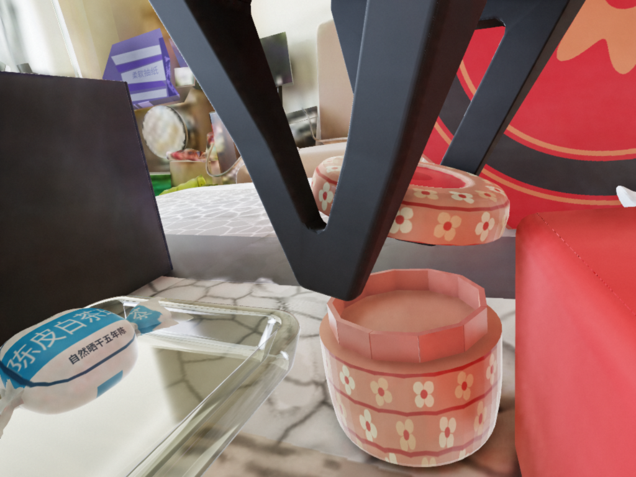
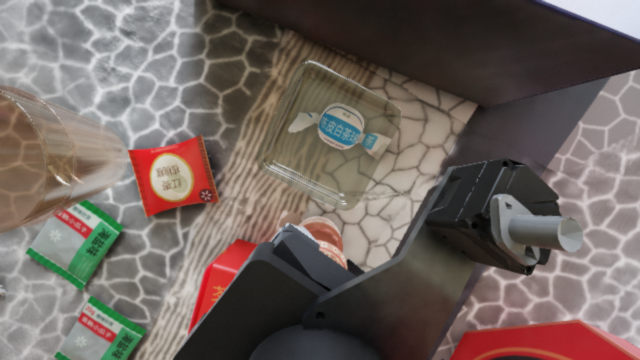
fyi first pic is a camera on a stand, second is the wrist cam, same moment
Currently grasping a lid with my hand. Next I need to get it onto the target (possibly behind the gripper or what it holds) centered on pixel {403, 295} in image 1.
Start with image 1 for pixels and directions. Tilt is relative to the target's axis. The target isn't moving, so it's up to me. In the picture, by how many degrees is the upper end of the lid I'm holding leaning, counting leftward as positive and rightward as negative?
-15°
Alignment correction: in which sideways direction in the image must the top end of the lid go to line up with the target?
Left
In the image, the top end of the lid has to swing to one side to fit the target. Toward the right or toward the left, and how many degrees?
Toward the left, 15°
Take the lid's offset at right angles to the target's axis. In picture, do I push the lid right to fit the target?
No
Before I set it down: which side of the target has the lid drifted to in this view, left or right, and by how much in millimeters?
Right, 1.5 millimeters
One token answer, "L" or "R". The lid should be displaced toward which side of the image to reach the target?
L
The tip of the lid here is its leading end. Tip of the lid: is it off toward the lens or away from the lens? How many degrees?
Away from the lens, 3°
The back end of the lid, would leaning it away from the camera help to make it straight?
Yes
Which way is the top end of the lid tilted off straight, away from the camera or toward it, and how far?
Toward the camera, 3 degrees
